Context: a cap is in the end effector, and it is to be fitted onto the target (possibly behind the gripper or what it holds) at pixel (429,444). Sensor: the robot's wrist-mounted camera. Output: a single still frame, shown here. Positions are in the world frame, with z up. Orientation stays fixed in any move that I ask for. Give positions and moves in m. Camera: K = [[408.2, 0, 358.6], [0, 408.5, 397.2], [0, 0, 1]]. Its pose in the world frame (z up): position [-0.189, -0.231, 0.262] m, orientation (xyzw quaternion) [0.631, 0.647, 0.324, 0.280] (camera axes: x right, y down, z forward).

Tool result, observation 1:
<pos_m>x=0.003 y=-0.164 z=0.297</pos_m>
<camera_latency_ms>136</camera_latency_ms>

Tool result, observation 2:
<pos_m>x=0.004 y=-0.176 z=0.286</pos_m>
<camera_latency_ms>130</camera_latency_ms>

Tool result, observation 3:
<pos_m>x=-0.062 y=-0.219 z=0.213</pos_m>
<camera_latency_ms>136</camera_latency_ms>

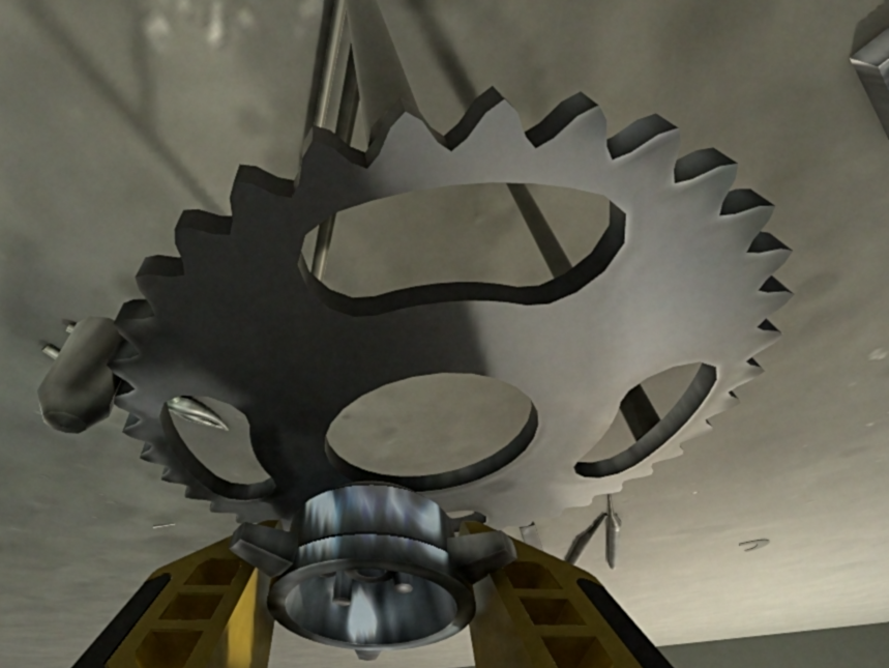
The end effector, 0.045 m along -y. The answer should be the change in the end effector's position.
x=0.000 y=-0.045 z=0.000
